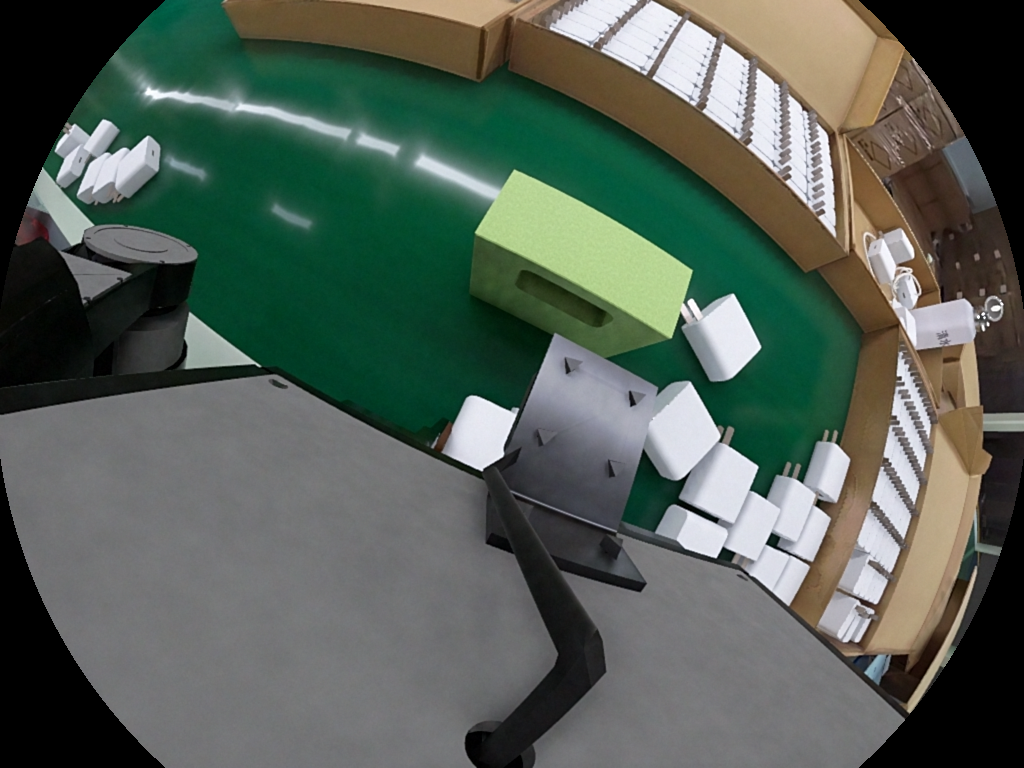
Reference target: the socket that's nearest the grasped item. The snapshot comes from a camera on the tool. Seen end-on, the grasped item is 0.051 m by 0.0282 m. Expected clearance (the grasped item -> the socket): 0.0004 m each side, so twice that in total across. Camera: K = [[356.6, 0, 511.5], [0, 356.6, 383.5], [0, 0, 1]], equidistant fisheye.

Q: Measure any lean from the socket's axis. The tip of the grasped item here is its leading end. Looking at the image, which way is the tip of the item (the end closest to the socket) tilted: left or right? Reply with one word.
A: left
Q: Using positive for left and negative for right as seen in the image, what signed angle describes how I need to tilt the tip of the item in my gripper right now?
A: -2°
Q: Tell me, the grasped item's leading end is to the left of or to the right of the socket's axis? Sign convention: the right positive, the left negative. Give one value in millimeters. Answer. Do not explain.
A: 3.0
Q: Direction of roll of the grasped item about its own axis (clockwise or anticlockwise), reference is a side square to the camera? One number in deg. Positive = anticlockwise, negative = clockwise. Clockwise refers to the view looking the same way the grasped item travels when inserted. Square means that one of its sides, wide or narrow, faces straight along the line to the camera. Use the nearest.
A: -8
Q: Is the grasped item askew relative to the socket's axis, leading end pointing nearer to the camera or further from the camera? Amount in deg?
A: further, 20 deg
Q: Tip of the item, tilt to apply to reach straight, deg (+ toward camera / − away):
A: 20°
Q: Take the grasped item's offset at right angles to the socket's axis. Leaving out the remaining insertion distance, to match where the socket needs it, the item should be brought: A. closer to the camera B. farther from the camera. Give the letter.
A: A
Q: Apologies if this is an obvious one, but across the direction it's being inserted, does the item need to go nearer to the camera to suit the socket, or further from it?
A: nearer
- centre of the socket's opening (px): (562, 300)
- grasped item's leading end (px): (512, 423)
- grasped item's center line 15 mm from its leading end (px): (501, 450)
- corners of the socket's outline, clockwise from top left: (521, 266), (618, 318), (596, 329), (512, 285)
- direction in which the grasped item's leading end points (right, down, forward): [0.36, -0.83, 0.43]
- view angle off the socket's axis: 68 deg
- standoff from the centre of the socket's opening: 65.8 mm
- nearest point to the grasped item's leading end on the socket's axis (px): (506, 420)
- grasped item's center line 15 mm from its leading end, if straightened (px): (499, 451)
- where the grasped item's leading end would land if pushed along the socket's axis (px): (565, 307)
